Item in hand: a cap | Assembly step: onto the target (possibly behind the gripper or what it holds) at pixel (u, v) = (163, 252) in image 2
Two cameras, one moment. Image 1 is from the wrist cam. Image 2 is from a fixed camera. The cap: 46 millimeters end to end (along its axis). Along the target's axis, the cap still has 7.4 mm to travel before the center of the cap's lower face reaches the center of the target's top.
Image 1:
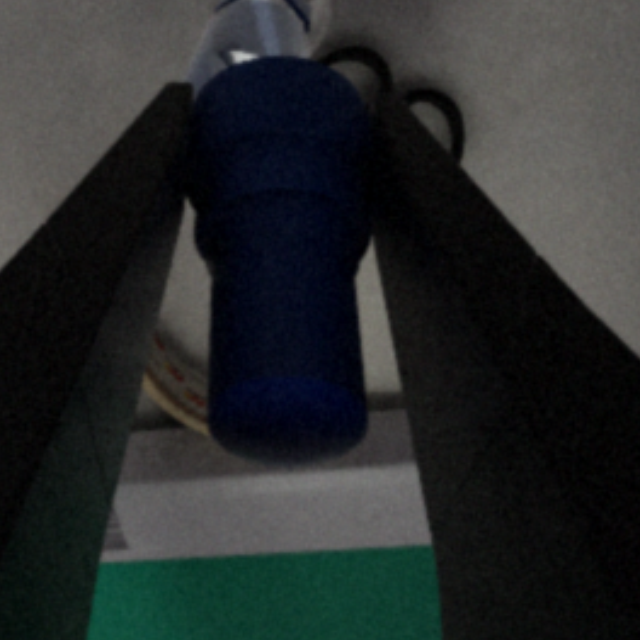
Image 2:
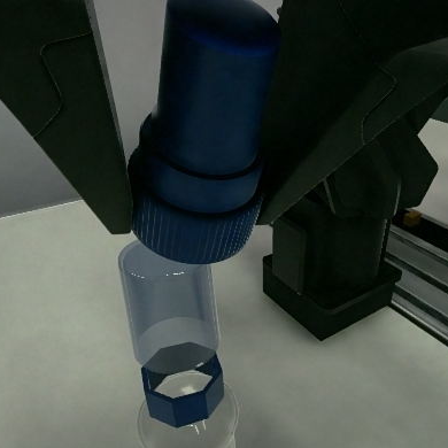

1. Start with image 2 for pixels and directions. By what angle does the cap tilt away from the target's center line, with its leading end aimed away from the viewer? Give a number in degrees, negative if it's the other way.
21

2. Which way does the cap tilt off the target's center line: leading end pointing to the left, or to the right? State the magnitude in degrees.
left, 10°

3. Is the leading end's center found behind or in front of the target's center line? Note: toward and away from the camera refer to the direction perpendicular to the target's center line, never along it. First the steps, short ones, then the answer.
Image 2: leading end at [192, 216], target at [163, 252]
Image 1: leading end at [278, 120], target at [237, 104]
Let g be the gap along the axis, d the offset away from image 2's camera, and s the offset to the right in image 2
s ≈ 7.3 mm
In image 2 it looks 7.3 mm out along the axis: 0.86 g + 0.51 d - 0.02 s = 7.3
In image 1 it looks 0.3 mm out along the axis: 0.41 g - 0.91 d - 0.1 s = 0.3
Solving: g = 7.4 mm, d = 2.2 mm
Final answer: behind

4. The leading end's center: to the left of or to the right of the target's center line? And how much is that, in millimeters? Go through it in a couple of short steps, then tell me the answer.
Leading end at [192, 216], target at [163, 252]
Gap along the axis ≈ 7.4 mm
Pushed straight on, it lands at [195, 244]
Its miss has a component of 32.1 px to the right
Scale that way ≈ 4.39 px/mm
Offset = 32.1 / 4.39 = 7.3 mm
Final answer: right, 7.3 mm
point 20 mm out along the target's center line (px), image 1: [218, 160]
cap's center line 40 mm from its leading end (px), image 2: [221, 45]
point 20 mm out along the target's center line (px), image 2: [151, 169]
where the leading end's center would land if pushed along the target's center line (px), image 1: [281, 102]

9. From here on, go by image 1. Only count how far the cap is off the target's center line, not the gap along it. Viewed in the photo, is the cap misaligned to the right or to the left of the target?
Right

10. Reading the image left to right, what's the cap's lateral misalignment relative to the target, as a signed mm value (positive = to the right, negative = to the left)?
+7.2 mm

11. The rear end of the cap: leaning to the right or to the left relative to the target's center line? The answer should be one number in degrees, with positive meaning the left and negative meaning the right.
-10

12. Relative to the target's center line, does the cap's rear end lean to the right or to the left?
right
